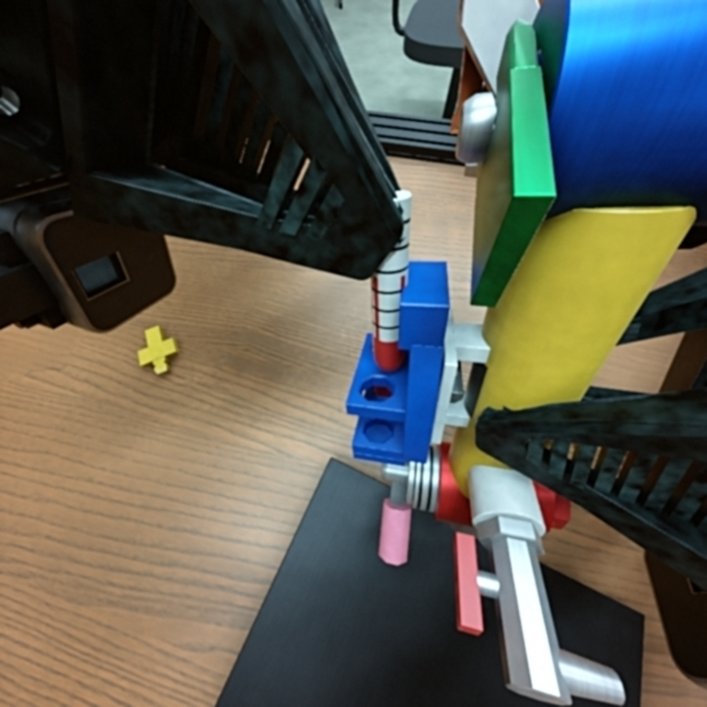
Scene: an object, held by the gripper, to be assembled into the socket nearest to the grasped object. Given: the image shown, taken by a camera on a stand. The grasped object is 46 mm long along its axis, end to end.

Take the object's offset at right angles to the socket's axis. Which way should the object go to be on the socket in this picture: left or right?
left
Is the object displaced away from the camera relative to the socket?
Yes
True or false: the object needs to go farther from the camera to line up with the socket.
False
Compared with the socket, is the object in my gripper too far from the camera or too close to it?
It's too far from the camera.
